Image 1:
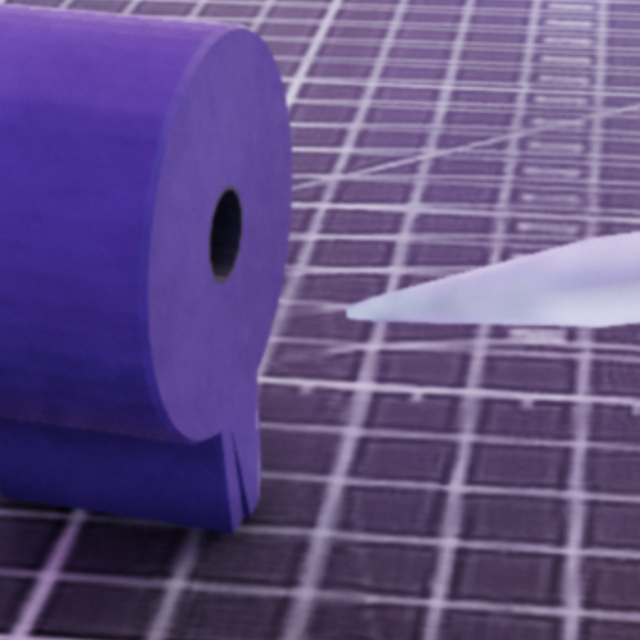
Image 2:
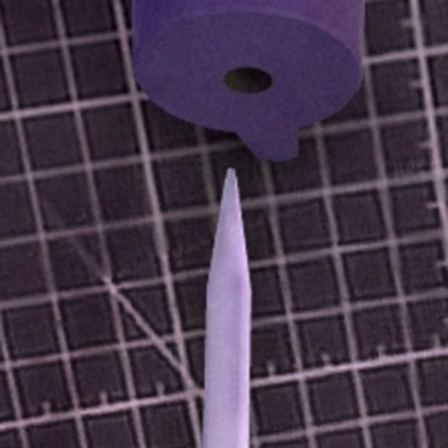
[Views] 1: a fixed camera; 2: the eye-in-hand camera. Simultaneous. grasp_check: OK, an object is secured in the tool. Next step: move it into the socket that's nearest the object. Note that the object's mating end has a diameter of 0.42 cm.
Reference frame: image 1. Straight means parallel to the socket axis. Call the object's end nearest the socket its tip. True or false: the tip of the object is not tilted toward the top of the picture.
True

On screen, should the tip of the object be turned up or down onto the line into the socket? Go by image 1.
up

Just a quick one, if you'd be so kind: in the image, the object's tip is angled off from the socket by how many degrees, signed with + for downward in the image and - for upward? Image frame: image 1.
+13°

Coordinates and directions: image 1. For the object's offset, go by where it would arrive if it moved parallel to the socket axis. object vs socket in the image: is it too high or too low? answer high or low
low

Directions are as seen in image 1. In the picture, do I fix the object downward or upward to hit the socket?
Fix it upward in the picture.

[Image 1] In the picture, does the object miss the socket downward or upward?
It misses downward in the picture.

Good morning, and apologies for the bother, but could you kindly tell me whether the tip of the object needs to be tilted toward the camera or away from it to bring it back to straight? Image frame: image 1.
Toward

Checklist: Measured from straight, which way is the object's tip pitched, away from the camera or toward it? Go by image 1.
The tip is pitched 6° away from the camera.

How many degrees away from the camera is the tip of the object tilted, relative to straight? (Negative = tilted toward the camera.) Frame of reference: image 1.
6°

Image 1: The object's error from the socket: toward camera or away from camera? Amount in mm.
Toward camera, 1 mm.

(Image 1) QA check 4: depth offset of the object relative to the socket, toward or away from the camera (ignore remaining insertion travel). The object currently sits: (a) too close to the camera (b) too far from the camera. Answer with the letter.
a

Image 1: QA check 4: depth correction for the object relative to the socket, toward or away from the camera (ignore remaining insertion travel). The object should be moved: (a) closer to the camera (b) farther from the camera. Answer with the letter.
b
